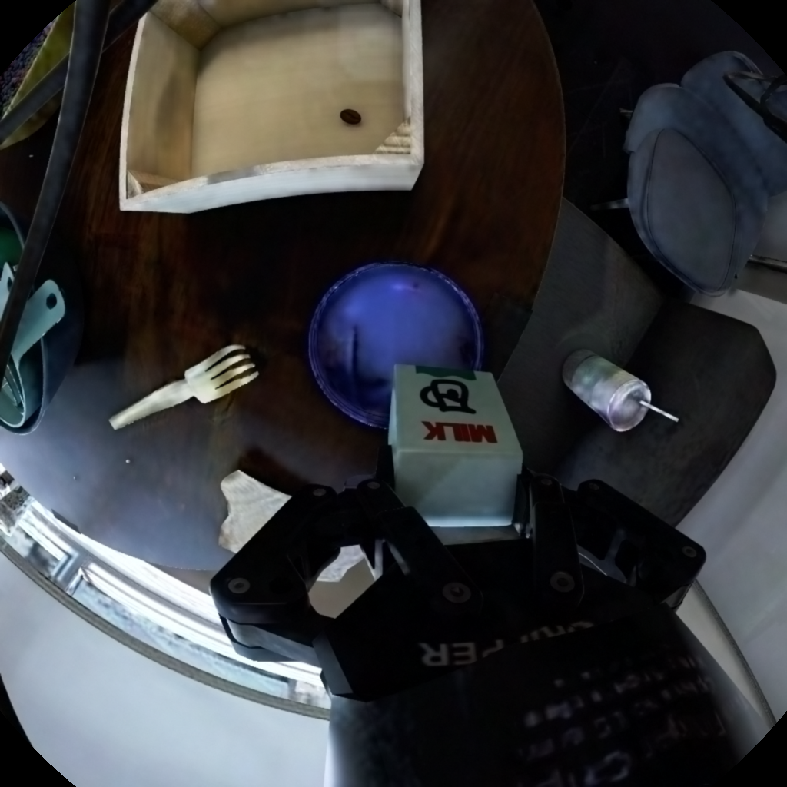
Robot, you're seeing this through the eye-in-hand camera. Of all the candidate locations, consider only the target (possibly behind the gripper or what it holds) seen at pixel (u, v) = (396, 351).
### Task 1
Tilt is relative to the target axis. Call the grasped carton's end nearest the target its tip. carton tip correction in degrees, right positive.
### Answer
-3
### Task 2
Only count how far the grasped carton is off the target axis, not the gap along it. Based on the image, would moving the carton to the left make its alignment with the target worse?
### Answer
No
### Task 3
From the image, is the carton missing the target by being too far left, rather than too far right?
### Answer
No
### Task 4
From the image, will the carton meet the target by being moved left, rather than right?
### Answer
Yes
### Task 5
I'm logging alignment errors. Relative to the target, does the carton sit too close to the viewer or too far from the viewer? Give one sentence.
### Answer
It sits too far from the viewer.
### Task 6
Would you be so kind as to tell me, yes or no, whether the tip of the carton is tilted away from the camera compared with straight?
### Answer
No
